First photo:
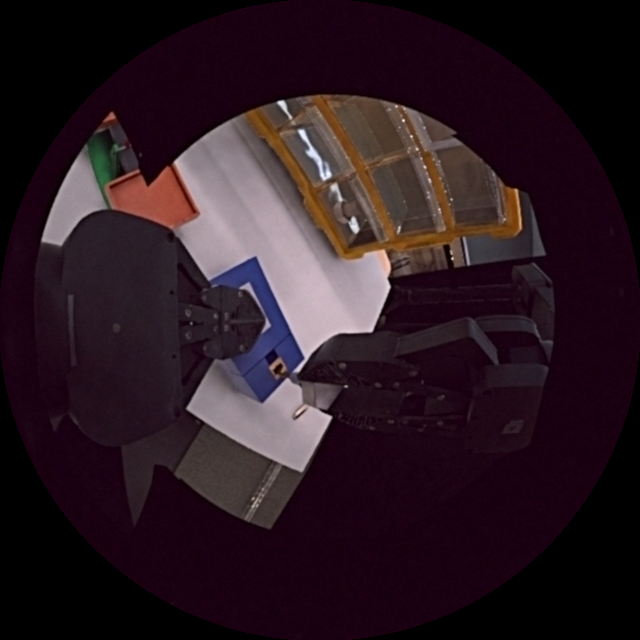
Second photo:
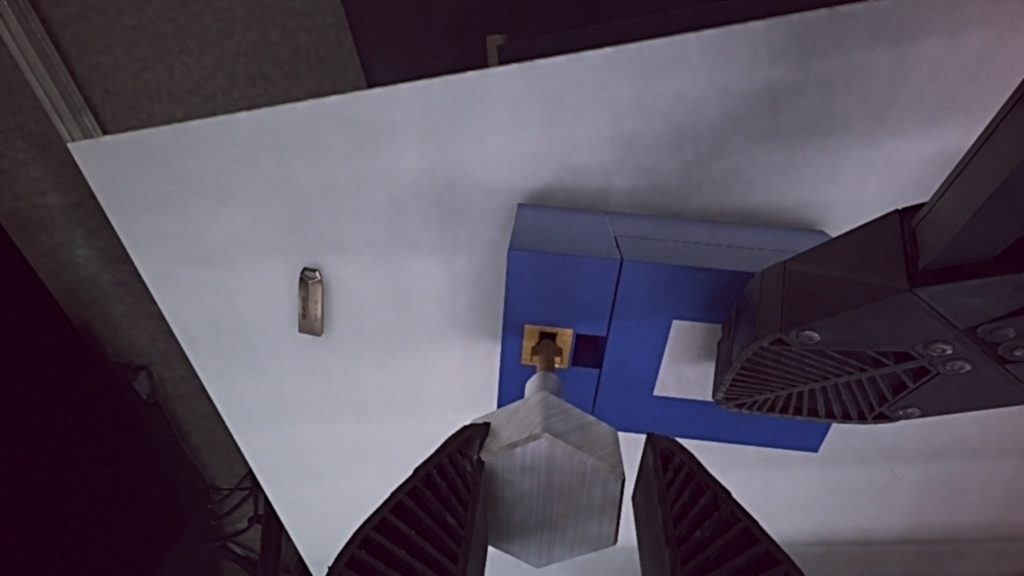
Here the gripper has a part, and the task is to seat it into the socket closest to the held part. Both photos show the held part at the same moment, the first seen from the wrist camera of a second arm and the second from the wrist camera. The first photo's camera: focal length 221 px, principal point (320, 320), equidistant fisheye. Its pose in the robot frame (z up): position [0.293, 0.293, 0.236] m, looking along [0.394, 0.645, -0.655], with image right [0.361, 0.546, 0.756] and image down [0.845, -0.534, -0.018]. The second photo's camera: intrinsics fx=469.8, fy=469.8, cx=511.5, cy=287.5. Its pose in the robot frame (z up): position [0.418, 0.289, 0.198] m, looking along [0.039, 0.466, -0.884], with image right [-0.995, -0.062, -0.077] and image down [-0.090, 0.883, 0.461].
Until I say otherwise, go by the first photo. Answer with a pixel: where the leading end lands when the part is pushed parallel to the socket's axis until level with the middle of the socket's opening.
(276, 371)
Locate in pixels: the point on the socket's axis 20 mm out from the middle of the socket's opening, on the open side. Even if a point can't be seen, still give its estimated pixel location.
(290, 371)
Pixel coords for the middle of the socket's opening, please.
(278, 368)
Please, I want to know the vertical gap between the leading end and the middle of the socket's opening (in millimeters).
2.7 mm
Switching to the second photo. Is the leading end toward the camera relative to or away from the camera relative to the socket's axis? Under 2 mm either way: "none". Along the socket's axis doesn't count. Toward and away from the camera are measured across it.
Toward
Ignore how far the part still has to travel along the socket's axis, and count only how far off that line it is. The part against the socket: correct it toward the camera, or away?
away
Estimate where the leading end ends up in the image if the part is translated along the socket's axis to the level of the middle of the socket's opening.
(547, 338)
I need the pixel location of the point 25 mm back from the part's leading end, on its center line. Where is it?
(545, 382)
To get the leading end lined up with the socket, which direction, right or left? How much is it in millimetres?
Left, 0.3 mm
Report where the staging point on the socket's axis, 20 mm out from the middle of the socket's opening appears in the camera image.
(545, 381)
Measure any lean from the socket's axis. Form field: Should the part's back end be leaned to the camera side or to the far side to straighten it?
The back end should be leaned 4° to the far side.
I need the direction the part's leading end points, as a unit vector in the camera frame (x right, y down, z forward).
[0.09, -0.40, 0.91]
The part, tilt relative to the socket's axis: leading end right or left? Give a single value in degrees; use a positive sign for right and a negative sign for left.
+1
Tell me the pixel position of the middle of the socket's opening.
(546, 347)
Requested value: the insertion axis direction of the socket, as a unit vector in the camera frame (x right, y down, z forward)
[0.08, -0.46, 0.88]
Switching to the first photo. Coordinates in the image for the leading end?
(277, 371)
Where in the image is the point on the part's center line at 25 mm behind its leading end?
(292, 376)
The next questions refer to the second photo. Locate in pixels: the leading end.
(547, 342)
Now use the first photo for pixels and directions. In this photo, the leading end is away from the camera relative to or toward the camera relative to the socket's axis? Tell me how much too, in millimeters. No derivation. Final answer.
Toward, 2.4 mm
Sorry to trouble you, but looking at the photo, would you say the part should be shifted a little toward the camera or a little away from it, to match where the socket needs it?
away
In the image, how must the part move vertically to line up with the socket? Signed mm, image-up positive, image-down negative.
+3.2 mm
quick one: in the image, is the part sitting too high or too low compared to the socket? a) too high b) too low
b
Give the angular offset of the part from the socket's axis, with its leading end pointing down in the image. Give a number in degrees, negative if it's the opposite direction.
-4
